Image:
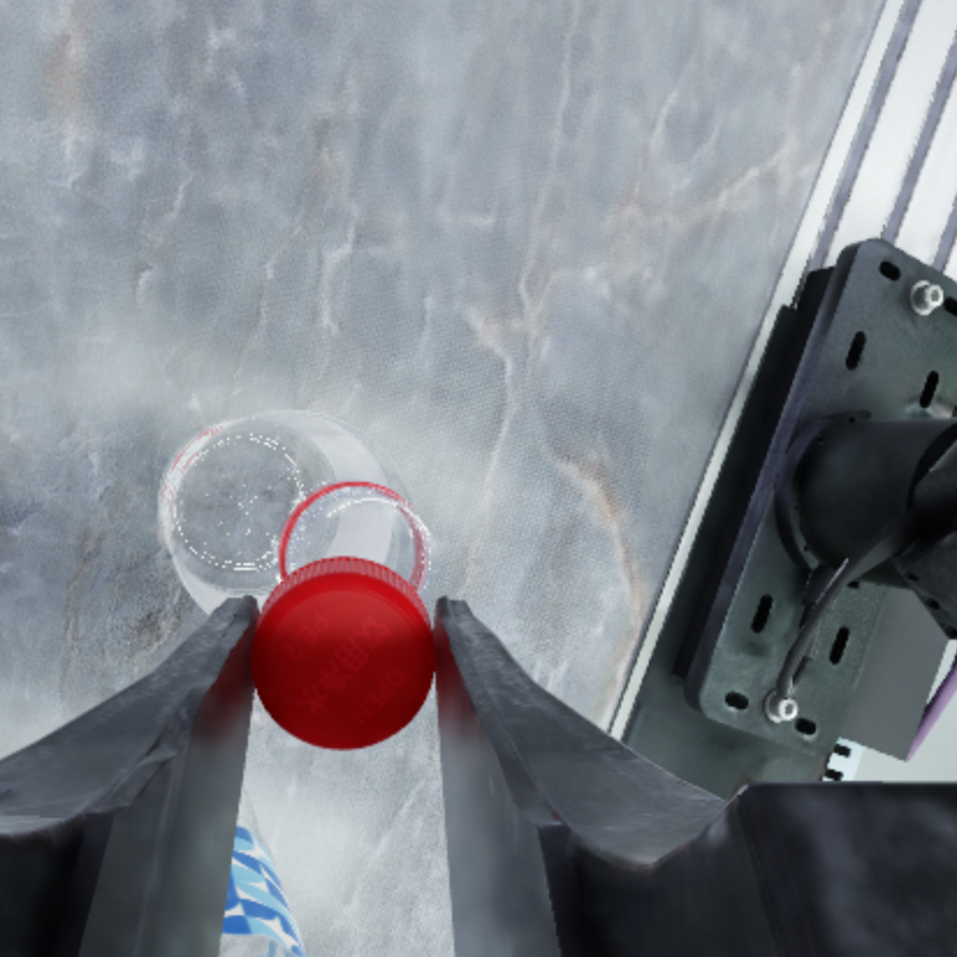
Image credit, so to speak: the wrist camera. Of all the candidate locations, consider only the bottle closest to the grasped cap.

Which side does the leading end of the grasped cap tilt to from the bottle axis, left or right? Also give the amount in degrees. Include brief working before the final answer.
Leading end at (343, 643)
10 mm back along its center line: (343, 663)
If it were straight, that would be at (359, 657)
The difference has a component of 15.7 px left
At about 6.5 px/mm, that's 15.7 / 6.5 = 2.4 mm
Its rear end leans asin(2.4 / 10) = 14° that way, so its leading end points right
So: right, 14 deg

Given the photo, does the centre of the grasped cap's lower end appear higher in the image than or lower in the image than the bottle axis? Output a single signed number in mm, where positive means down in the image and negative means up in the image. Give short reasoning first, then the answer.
Leading end at (343, 643), bottle at (371, 565)
Gap along the axis ≈ 11.2 mm
Pushed straight on, it lands at (328, 629)
Its miss has a component of 62.6 px down in the image
Scale that way ≈ 5.74 px/mm
Offset = 62.6 / 5.74 = 10.9 mm
So: +10.9

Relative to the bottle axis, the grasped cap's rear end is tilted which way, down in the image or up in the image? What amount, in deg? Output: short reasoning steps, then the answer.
Leading end at (343, 643)
10 mm back along its center line: (343, 663)
If it were straight, that would be at (359, 657)
The difference has a component of 5.1 px down in the image
At about 6.59 px/mm, that's 5.1 / 6.59 = 0.8 mm
Its rear end leans asin(0.8 / 10) = 5° that way, so its leading end points up in the image
So: down, 5 deg

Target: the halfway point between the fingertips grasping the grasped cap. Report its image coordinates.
(344, 594)

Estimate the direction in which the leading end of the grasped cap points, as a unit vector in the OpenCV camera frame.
[-0.04, -0.15, 0.99]
